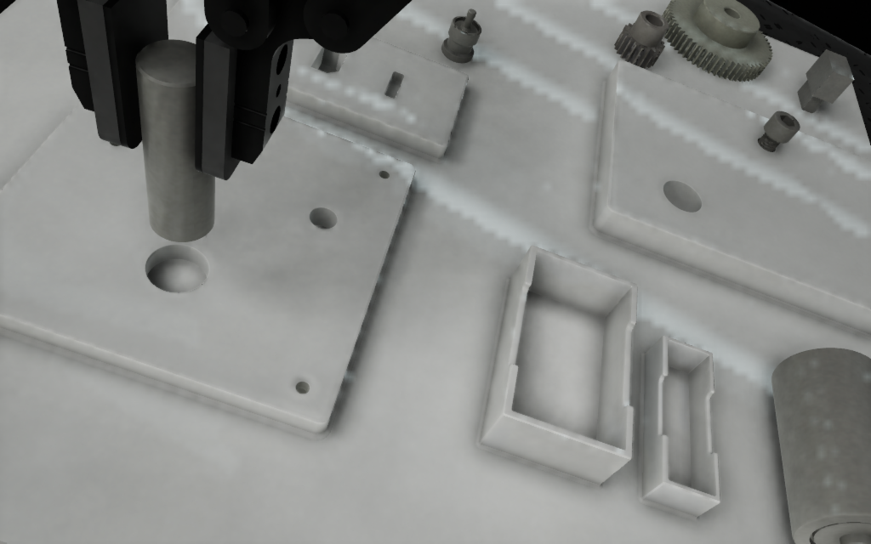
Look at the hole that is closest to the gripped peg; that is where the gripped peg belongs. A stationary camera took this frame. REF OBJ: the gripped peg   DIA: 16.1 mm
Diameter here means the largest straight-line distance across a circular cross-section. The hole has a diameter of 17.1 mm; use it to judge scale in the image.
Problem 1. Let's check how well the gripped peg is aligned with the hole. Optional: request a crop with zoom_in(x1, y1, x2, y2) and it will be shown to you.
zoom_in(30, 20, 390, 380)
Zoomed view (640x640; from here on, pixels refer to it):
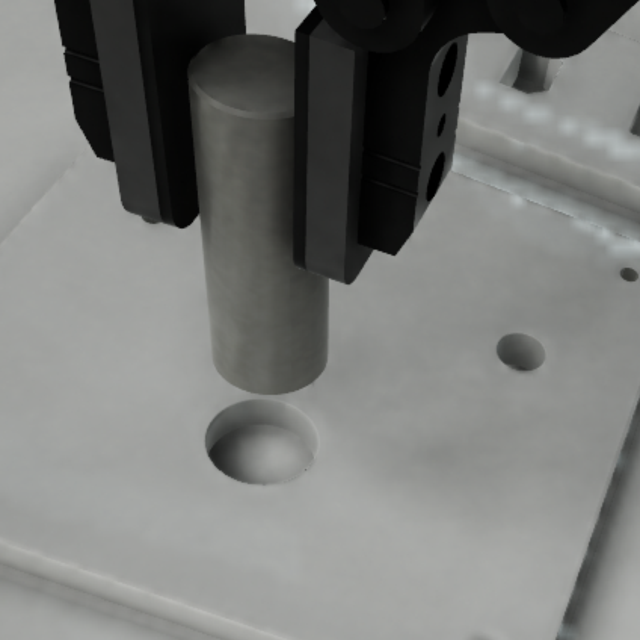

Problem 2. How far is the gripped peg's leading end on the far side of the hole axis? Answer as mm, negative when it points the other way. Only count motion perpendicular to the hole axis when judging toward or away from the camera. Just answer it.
-3

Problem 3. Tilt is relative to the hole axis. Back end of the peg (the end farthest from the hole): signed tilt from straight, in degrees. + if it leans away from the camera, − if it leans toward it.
2°

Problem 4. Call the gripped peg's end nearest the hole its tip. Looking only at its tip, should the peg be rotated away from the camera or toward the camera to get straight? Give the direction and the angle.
Away from the camera, 2°

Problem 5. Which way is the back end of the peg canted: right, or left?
It's canted left.

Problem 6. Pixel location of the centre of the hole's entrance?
(262,440)

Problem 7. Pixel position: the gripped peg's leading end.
(270,355)

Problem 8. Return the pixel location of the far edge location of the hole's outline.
(264,398)

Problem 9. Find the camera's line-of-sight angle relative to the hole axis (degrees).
37 degrees

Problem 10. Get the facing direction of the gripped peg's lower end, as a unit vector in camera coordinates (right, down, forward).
[-0.23, 0.62, 0.75]

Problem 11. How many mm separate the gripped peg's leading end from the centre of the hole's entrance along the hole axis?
25 mm

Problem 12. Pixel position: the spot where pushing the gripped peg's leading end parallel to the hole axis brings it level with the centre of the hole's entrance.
(266,457)
